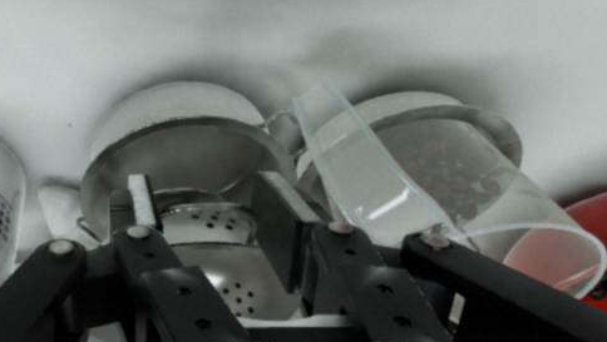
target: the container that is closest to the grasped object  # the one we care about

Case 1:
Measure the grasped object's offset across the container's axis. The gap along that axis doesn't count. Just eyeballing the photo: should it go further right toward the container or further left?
It should go further right.

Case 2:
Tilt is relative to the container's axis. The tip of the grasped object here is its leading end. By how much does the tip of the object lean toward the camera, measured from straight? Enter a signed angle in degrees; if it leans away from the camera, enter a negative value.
6°
